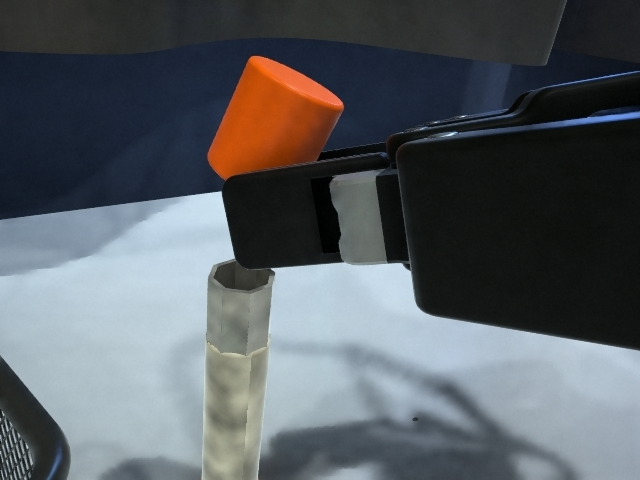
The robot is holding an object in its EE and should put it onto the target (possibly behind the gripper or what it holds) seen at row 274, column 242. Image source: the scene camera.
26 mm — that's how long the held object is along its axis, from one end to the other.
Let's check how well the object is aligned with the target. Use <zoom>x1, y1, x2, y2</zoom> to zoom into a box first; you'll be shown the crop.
<zoom>70, 40, 430, 400</zoom>
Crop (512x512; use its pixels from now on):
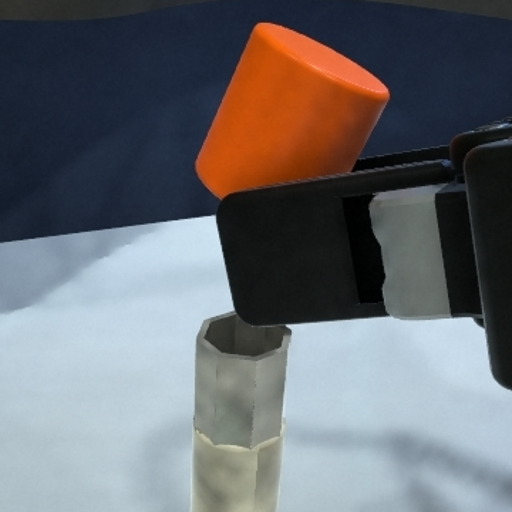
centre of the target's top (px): x=245, y=333
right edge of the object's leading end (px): x=321, y=222
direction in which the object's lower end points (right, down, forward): [-0.46, 0.80, 0.38]
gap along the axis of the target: 30.7 mm
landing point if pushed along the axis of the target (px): x=251, y=343

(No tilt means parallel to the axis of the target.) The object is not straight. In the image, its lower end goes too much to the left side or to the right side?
left

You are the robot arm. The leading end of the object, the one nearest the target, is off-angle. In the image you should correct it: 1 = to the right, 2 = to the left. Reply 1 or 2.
1

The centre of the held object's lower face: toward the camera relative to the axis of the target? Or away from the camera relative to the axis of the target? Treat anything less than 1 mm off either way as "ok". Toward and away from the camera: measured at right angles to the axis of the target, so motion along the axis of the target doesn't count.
toward

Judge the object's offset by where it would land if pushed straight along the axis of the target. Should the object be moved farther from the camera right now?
Yes
